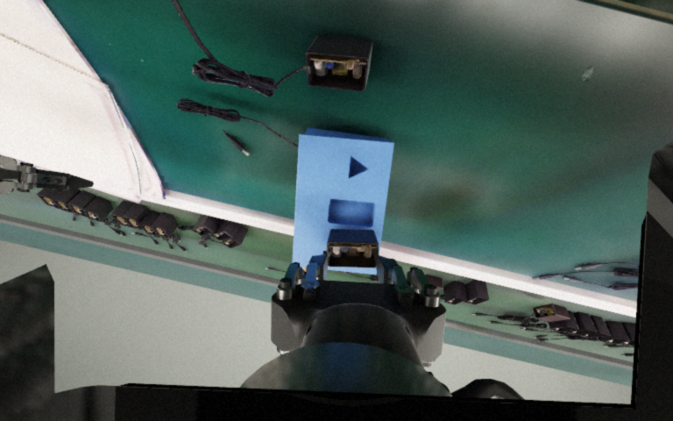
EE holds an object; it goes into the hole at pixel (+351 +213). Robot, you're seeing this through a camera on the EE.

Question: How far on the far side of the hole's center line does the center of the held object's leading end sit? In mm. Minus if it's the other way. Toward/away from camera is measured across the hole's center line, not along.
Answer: 30.1
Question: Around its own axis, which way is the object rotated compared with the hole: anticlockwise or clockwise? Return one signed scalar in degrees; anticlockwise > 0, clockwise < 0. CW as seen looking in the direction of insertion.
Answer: 4.6
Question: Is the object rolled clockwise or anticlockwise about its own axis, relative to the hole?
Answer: anticlockwise
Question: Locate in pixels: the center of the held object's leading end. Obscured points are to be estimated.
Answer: [351, 240]
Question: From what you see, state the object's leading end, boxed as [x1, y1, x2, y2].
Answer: [329, 228, 374, 251]
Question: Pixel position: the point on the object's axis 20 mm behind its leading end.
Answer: [352, 247]
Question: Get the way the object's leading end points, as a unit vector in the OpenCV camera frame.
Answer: [0.05, -0.23, 0.97]
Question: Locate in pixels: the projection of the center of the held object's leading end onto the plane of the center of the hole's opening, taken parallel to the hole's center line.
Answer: [351, 238]
